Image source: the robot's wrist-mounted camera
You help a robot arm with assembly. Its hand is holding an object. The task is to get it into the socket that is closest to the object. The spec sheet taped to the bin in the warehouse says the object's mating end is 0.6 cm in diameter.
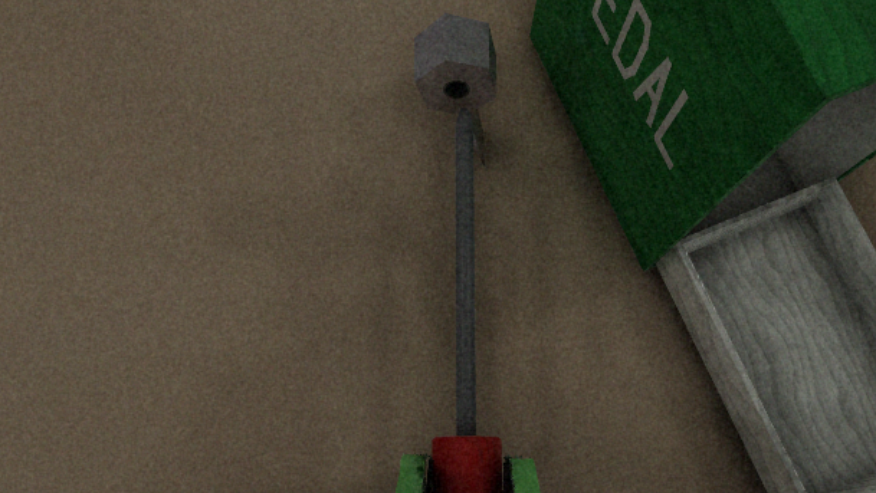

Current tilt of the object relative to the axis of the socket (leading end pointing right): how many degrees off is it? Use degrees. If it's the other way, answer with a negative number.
0
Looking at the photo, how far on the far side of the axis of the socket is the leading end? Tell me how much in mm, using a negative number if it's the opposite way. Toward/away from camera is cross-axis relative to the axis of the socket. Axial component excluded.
5.3
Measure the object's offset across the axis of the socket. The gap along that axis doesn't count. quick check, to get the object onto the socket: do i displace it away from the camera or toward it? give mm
toward the camera, 5.3 mm
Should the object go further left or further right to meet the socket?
left
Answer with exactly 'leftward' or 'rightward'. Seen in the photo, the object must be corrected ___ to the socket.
leftward
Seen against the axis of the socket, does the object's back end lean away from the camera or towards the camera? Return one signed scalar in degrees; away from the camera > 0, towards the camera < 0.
0
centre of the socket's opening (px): (456, 89)
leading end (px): (464, 109)
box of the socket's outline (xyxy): [445, 82, 467, 97]
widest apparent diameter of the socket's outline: 22 px
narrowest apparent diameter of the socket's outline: 15 px
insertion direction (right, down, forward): [-0.01, -0.99, 0.14]
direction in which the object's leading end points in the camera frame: [0.00, -0.99, 0.15]
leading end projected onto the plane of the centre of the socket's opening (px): (464, 100)
